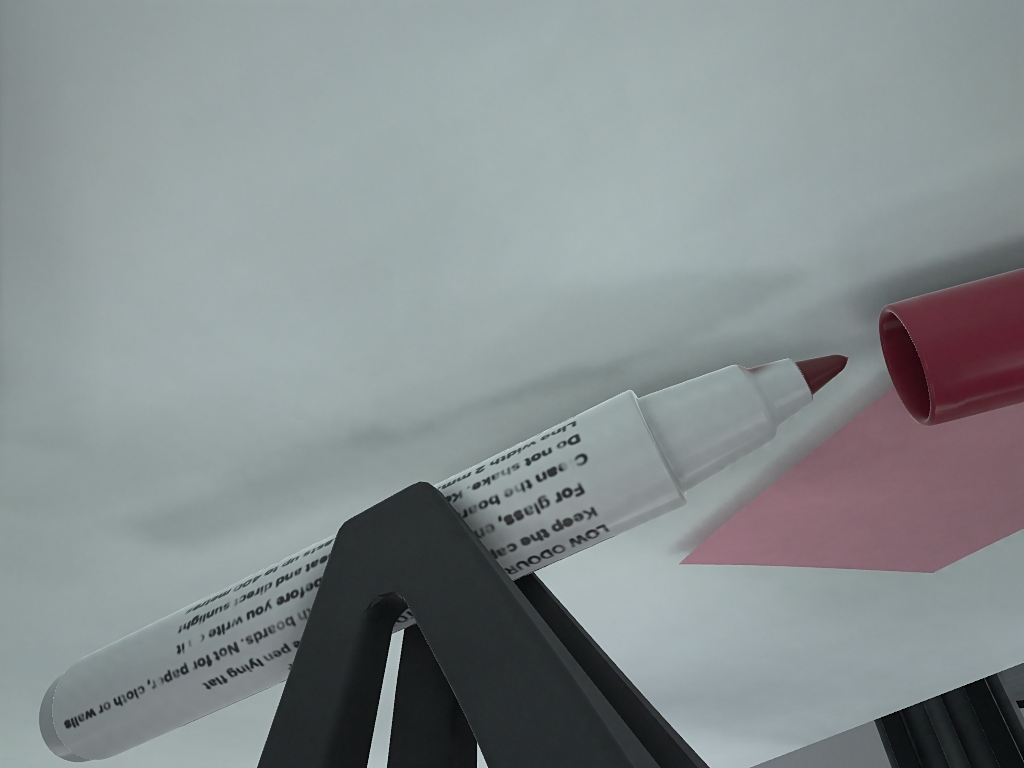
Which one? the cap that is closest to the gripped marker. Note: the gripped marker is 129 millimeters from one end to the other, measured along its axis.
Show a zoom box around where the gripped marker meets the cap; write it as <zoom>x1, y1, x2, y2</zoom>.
<zoom>630, 170, 1000, 540</zoom>
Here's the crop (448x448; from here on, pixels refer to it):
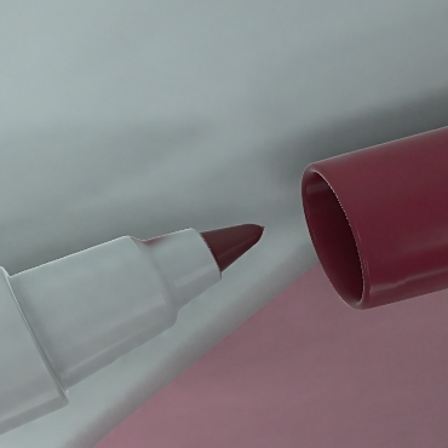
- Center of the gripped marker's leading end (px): (264, 226)
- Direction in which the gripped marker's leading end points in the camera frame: [0.87, -0.45, -0.21]
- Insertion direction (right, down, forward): [0.92, -0.28, -0.28]
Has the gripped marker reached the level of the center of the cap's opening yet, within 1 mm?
No
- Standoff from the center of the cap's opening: 6 mm
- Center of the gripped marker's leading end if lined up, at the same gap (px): (267, 254)
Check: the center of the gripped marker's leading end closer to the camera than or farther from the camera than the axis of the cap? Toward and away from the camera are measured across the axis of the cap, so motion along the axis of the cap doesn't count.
Closer
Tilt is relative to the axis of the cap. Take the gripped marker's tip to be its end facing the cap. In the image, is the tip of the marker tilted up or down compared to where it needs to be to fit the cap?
up
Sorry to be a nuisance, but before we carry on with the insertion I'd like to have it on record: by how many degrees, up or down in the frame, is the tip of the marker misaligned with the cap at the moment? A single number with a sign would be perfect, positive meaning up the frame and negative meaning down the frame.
+10°
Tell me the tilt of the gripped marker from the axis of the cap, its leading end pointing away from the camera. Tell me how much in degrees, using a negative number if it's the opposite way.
2
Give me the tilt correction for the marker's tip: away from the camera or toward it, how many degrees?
Toward the camera, 2°
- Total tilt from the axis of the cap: 11°
